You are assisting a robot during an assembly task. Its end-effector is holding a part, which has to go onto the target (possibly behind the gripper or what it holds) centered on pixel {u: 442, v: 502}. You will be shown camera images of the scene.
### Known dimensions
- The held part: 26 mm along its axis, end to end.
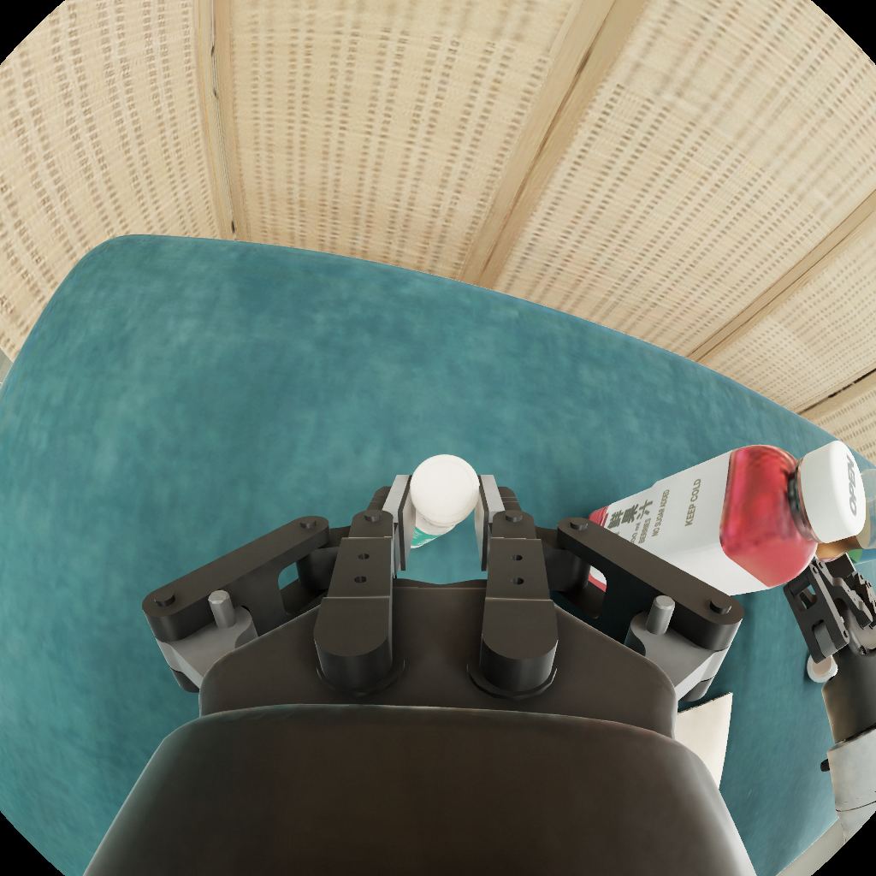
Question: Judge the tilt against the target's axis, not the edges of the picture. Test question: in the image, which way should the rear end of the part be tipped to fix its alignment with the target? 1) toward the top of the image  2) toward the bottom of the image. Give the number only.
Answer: 1
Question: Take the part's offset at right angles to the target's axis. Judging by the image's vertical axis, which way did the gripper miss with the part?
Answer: Up
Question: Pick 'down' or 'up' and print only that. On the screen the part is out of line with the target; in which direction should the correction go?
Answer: down
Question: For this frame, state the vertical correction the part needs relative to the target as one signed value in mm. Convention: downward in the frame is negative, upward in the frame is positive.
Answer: -1.8 mm
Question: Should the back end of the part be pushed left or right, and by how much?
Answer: Right, 14°
